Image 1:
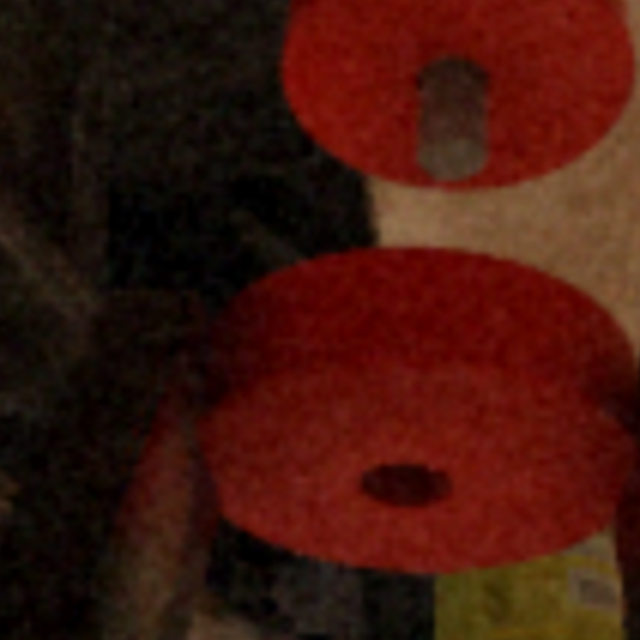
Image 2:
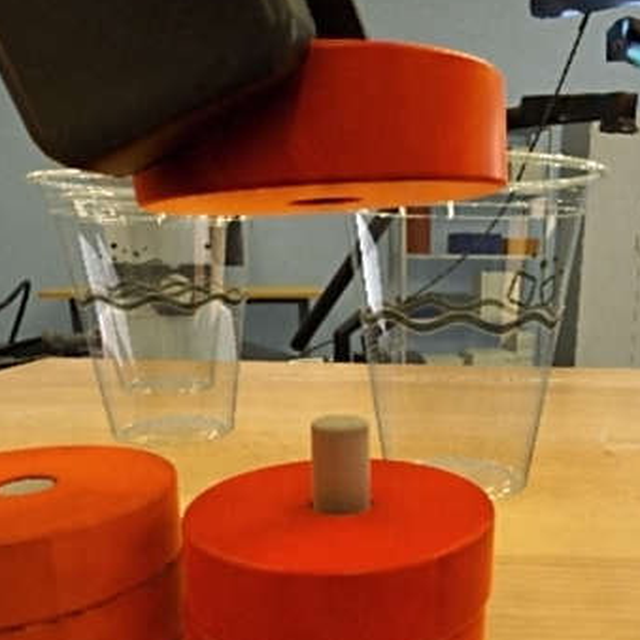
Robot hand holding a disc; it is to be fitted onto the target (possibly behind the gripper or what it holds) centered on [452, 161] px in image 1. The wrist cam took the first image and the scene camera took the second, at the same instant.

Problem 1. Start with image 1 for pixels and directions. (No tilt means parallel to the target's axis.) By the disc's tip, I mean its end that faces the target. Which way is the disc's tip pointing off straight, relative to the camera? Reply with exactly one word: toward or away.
away

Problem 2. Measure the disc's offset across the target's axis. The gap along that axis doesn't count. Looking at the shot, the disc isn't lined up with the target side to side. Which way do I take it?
Right

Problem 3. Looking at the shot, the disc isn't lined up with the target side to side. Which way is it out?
Left
